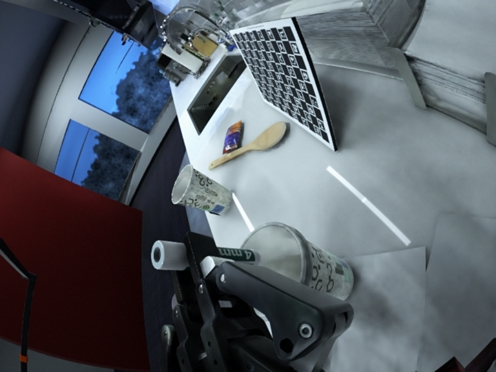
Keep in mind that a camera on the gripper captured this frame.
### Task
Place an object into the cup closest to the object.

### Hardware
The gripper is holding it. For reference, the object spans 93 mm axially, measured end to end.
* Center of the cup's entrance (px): [262, 270]
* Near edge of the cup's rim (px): [300, 278]
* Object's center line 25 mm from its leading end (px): [234, 259]
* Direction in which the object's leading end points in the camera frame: [0.65, 0.24, 0.72]
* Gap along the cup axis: 7.6 mm
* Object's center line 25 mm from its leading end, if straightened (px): [231, 253]
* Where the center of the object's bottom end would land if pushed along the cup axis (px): [260, 261]

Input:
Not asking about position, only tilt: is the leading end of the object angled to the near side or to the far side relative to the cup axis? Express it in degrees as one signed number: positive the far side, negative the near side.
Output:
+10

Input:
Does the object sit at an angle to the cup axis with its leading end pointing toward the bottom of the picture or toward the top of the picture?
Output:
Up

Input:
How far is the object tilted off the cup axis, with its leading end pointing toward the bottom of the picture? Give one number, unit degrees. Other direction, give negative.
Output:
-9
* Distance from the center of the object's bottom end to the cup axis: 9.0 mm
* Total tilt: 13°
